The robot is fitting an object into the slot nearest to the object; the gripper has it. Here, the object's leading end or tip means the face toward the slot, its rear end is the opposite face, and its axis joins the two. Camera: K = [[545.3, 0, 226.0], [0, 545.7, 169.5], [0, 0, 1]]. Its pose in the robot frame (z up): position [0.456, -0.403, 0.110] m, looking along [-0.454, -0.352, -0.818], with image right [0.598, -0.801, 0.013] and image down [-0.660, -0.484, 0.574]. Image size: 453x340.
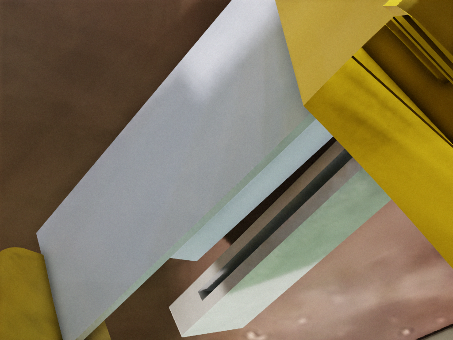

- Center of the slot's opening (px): (283, 215)
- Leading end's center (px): (286, 174)
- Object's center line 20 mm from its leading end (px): (214, 153)
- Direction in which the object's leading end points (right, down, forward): [0.66, 0.18, 0.73]
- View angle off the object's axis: 37°
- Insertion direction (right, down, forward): [0.67, 0.11, 0.73]
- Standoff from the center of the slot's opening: 4.6 mm
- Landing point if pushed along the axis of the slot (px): (300, 177)
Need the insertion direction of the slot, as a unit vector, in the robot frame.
[0.00, -0.85, -0.53]
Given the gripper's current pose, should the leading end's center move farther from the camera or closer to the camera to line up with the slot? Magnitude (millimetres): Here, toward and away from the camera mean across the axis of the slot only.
2.9 mm farther
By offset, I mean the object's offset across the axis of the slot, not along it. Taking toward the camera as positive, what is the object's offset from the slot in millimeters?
2.9 mm
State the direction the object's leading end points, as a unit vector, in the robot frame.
[-0.05, -0.87, -0.49]
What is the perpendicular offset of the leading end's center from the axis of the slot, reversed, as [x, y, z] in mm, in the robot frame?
[-7.7, -1.9, 3.0]
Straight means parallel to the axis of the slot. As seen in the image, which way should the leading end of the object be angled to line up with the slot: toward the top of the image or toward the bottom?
top
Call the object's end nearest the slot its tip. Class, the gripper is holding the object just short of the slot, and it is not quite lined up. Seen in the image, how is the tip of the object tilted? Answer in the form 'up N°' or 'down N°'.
down 4°
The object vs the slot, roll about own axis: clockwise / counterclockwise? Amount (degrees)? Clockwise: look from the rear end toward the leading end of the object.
1° clockwise
